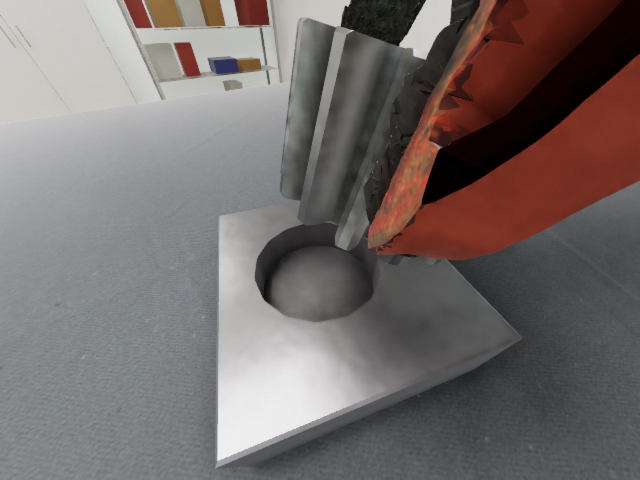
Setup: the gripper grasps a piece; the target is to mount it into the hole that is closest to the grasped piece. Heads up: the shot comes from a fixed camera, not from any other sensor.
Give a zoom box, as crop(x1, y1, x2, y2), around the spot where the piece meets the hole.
crop(130, 90, 520, 480)
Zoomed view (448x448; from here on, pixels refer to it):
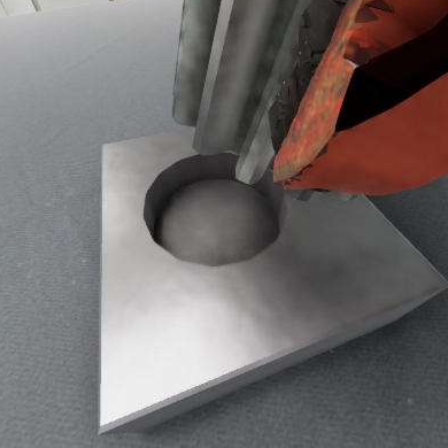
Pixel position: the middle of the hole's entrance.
(215, 197)
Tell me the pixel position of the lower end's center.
(275, 121)
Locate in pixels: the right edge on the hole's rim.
(287, 201)
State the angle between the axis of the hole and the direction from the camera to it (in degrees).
40 degrees
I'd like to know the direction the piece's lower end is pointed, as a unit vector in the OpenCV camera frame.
[-0.23, 0.71, 0.67]
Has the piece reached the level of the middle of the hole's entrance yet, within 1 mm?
no
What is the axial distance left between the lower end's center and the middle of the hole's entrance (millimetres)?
34.7 mm
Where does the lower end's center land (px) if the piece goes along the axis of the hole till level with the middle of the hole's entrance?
(259, 220)
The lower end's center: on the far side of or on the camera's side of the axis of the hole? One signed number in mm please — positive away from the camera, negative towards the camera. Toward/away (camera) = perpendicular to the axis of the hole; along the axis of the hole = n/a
-7.7
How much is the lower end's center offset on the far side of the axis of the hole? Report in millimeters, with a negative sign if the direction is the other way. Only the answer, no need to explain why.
-7.7
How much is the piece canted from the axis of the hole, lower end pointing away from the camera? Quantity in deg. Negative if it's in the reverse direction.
-2
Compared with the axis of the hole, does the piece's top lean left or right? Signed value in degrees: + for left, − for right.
-14
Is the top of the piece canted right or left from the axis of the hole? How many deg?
right, 14 degrees
